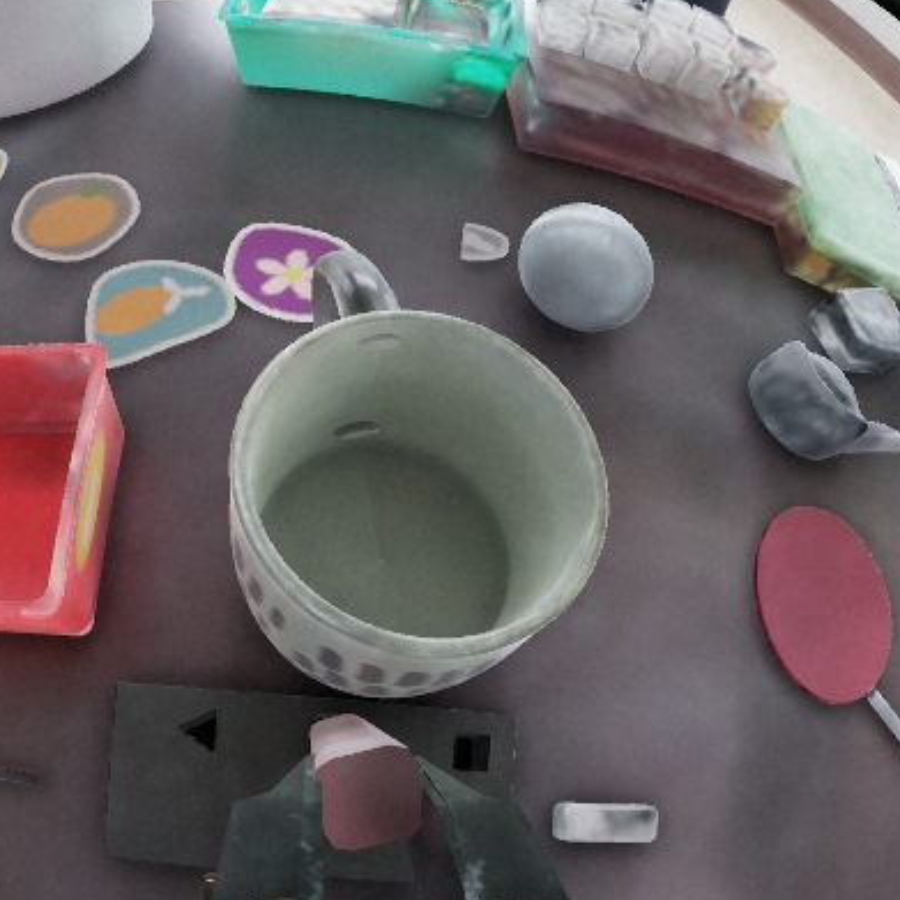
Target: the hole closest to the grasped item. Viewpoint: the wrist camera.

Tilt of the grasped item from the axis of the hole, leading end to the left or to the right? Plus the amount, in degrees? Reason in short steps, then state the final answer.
Leading end at [338, 740]
50 mm back along its center line: [348, 756]
If it were straight, that would be at [356, 731]
The difference has a component of 8.2 px to the left
At about 4.12 px/mm, that's 8.2 / 4.12 = 2.0 mm
Its back end leans asin(2.0 / 50) = 2° that way, so its leading end points to the right
So: Right, 2°

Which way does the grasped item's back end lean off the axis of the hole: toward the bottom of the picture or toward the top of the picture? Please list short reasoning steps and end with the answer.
Leading end at [338, 740]
50 mm back along its center line: [348, 756]
If it were straight, that would be at [356, 731]
The difference has a component of 25.4 px toward the bottom of the picture
At about 4.14 px/mm, that's 25.4 / 4.14 = 6.1 mm
Its back end leans asin(6.1 / 50) = 7° that way, so its leading end points toward the top of the picture
So: Down

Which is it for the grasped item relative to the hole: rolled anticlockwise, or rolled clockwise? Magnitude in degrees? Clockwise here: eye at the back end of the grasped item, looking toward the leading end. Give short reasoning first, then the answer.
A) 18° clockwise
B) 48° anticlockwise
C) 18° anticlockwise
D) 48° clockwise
Across its leading end, its midline runs from [313, 746] to [364, 734]
Matched to the hole, that would run from [312, 738] to [365, 742]
So it's rolled about 18° anticlockwise
So: C

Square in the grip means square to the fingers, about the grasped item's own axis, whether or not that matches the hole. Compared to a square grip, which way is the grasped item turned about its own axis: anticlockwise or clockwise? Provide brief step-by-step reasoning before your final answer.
Across its leading end, its midline runs from [313, 746] to [364, 734]
Square in the fingers, that would run from [312, 739] to [365, 741]
So it's rolled about 16° anticlockwise
So: Anticlockwise
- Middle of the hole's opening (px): [339, 740]

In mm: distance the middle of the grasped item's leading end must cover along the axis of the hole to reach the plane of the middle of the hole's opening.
Hard to tell when looking along the axis: roughly 0 to 6 mm. A side view would settle it.
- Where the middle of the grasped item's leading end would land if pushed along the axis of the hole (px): [338, 740]
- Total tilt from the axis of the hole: 7°
